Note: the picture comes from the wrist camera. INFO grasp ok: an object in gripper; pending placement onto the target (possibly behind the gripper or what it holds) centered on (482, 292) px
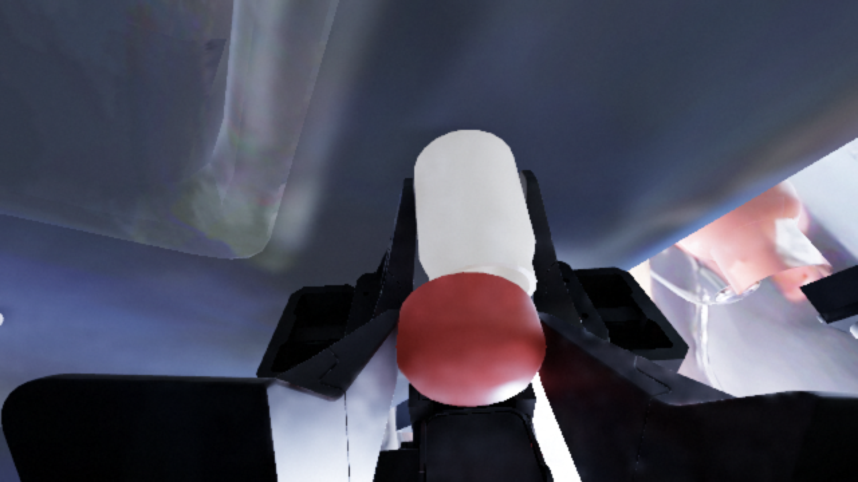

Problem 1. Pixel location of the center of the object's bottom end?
[466, 323]
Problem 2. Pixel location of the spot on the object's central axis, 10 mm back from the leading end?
[469, 350]
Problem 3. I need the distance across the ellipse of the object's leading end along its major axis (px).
138
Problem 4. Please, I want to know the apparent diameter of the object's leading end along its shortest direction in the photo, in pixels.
92
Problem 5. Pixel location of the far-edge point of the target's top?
[484, 315]
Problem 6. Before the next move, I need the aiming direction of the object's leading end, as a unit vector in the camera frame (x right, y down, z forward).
[0.01, -0.59, 0.80]
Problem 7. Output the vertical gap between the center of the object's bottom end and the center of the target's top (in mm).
9.7
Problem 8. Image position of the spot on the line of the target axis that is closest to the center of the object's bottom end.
[487, 320]
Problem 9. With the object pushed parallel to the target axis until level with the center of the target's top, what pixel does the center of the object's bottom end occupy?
[463, 295]
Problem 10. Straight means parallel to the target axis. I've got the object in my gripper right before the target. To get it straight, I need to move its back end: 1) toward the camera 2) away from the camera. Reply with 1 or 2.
2
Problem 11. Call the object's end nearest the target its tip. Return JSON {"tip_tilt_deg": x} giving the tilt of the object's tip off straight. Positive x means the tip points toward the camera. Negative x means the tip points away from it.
{"tip_tilt_deg": -16}
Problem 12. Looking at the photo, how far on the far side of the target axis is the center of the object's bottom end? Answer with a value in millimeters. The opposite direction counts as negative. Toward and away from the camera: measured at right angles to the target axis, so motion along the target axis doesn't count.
0.3
